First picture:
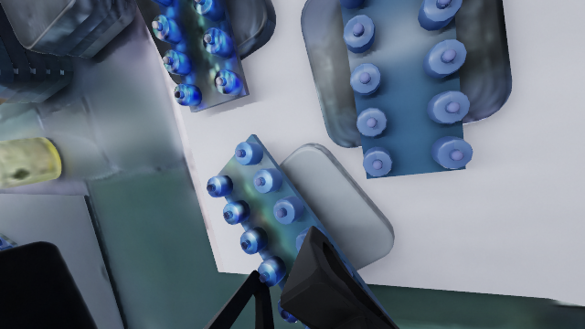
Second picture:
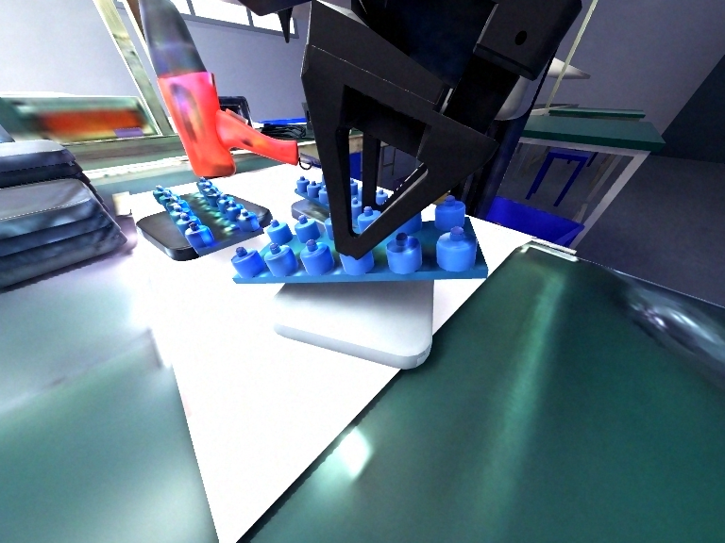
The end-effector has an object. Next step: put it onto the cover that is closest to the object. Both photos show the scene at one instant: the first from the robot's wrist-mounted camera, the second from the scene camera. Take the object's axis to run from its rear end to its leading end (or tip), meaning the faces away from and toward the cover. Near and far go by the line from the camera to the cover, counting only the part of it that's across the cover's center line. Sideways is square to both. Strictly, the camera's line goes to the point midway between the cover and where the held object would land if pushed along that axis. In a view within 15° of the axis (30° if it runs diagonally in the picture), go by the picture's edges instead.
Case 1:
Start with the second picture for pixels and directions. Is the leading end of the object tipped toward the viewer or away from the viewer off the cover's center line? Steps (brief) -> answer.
Leading end at [350, 254]
10 mm back along its center line: [347, 243]
If it were straight, that would be at [350, 243]
The difference has a component of 0.5 px away from the viewer
At about 0.76 px/mm, that's 0.5 / 0.76 = 0.7 mm
Its rear end leans asin(0.7 / 10) = 4° that way, so its leading end points toward the viewer
=> Toward
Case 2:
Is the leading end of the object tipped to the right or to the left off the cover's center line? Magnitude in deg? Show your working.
Leading end at [350, 254]
10 mm back along its center line: [347, 243]
If it were straight, that would be at [350, 243]
The difference has a component of 3.2 px to the left
At about 1.4 px/mm, that's 3.2 / 1.4 = 2.3 mm
Its rear end leans asin(2.3 / 10) = 13° that way, so its leading end points to the right
=> Right, 13°
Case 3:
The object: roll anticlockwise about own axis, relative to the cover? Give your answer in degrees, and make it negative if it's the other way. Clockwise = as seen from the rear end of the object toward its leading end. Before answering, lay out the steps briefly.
Across its leading end, its midline runs from [260, 260] to [476, 246]
Matched to the cover, that would run from [263, 257] to [477, 250]
So it's rolled about 3° anticlockwise
=> 3
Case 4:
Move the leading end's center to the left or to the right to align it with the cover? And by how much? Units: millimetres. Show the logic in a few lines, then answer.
Leading end at [350, 254], cover at [361, 278]
Gap along the axis ≈ 24.5 mm
Pushed straight on, it lands at [351, 278]
Its miss has a component of 10.3 px to the left
Scale that way ≈ 1.22 px/mm
Offset = 10.3 / 1.22 = 8.4 mm
=> Right, 8.4 mm
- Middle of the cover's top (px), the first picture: [305, 226]
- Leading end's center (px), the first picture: [288, 235]
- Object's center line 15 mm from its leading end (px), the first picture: [278, 242]
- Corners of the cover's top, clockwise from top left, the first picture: [229, 210], [310, 137], [404, 248], [301, 299]
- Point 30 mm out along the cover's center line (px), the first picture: [294, 245]
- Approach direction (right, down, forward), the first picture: [0.33, -0.23, 0.91]
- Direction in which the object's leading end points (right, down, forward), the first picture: [0.48, -0.04, 0.88]
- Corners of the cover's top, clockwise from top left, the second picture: [324, 233], [435, 251], [431, 363], [255, 317]
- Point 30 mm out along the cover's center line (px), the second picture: [362, 248]
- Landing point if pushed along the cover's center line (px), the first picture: [297, 221]
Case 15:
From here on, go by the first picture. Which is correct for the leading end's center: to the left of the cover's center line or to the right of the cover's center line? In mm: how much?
Left, 8.5 mm
